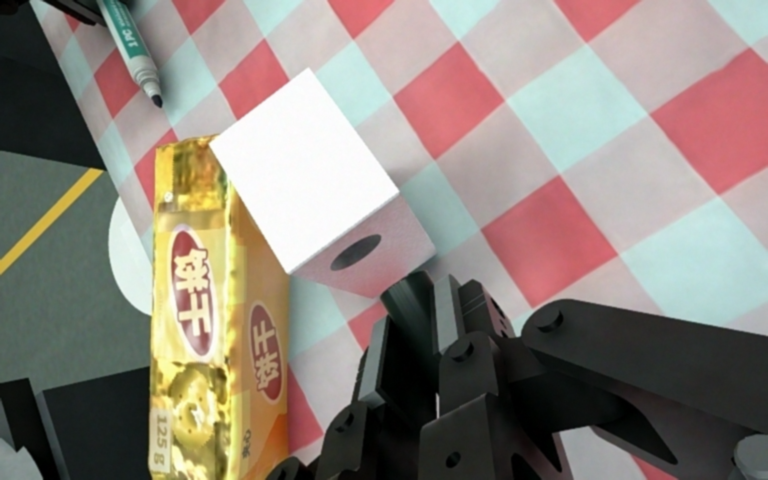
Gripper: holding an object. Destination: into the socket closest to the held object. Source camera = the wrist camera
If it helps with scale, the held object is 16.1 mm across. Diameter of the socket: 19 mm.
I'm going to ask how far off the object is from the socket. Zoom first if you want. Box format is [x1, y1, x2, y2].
[300, 170, 500, 370]
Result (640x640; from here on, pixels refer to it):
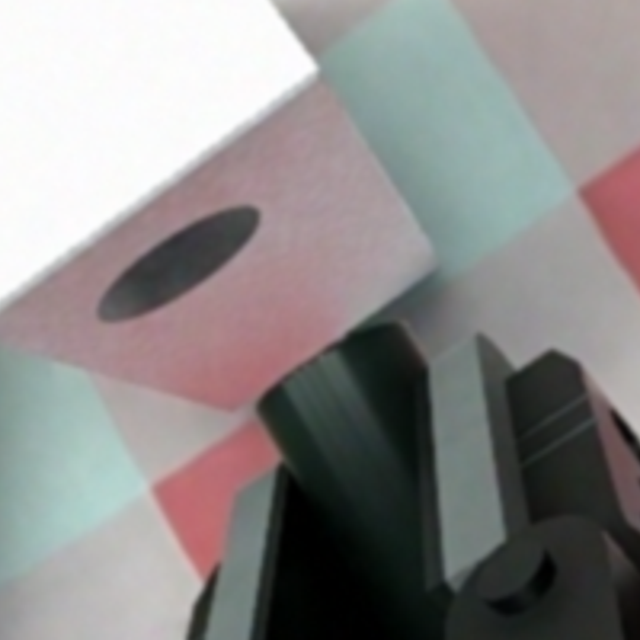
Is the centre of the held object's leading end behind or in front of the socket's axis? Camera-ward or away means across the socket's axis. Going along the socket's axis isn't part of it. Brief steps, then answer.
Leading end at (328,364), socket at (179,265)
Gap along the axis ≈ 17.7 mm
Pushed straight in, it lands at (224,213)
Its miss has a component of 18.3 px toward the viewer
Scale that way ≈ 3.07 px/mm
Offset = 18.3 / 3.07 = 6.0 mm
Final answer: in front
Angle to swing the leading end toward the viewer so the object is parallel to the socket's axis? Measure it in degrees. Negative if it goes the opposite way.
-1
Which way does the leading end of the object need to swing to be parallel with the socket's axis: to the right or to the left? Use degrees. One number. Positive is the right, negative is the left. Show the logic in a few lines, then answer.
Leading end at (328,364)
10 mm back along its center line: (384,459)
If it were straight, that would be at (390,455)
The difference has a component of 6.9 px to the left
At about 11.1 px/mm, that's 6.9 / 11.1 = 0.6 mm
Its rear end leans asin(0.6 / 10) = 3° that way, so its leading end points to the right
Final answer: -3
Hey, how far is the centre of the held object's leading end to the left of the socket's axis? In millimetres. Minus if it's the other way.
-6.4
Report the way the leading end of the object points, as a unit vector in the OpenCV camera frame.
[-0.50, -0.82, 0.27]
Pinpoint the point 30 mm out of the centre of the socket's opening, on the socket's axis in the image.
(350,521)
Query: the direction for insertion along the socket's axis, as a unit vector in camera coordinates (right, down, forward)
[-0.55, -0.79, 0.28]
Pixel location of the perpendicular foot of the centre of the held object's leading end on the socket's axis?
(278,413)
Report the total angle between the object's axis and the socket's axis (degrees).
4°
